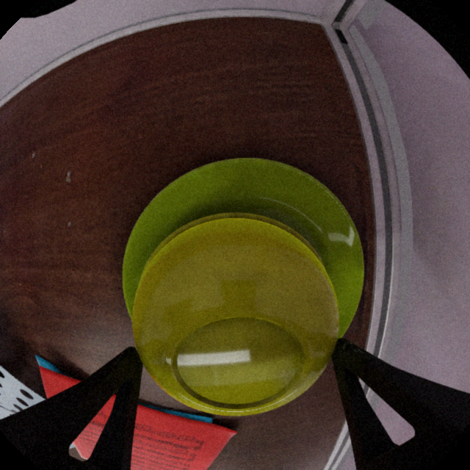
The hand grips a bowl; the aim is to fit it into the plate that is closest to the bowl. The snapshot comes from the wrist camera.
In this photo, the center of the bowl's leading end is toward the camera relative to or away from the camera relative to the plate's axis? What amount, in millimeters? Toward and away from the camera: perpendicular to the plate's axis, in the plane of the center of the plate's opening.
Away, 9 mm
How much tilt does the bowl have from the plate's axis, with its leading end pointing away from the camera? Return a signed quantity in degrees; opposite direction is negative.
-1.1
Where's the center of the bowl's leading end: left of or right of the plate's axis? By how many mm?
Left, 10 mm
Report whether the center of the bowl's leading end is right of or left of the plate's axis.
Left
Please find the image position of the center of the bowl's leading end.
(235, 314)
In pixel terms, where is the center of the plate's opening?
(250, 296)
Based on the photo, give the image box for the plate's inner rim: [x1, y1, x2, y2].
[125, 163, 361, 387]
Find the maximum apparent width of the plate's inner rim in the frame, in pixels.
237 px
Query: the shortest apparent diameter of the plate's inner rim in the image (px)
223 px
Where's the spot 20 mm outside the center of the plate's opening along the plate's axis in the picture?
(254, 311)
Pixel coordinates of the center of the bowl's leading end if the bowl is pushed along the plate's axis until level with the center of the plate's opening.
(235, 312)
